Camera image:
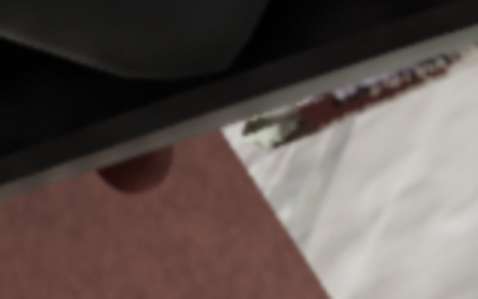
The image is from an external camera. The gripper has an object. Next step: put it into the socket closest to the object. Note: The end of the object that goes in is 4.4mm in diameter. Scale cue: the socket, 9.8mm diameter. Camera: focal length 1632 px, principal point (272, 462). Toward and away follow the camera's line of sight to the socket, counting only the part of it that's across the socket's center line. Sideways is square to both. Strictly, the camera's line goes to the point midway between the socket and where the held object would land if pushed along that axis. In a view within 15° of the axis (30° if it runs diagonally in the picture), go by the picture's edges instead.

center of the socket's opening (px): (129, 141)
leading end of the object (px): (246, 134)
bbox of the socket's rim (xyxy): [83, 89, 173, 194]
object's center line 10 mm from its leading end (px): (318, 102)
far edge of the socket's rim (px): (169, 127)
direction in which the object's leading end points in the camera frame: [-0.60, 0.10, 0.79]
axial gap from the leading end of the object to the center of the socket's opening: 15.6 mm
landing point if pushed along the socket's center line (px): (148, 169)
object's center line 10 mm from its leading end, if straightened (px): (318, 109)
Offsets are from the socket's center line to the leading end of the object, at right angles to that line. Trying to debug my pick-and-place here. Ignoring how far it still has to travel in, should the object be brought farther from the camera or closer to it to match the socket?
Closer
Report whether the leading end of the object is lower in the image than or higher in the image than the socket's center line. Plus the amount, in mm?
lower, 3.0 mm
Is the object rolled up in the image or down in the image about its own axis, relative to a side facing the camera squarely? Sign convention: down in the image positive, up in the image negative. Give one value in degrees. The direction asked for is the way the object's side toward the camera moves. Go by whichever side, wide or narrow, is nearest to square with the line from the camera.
15
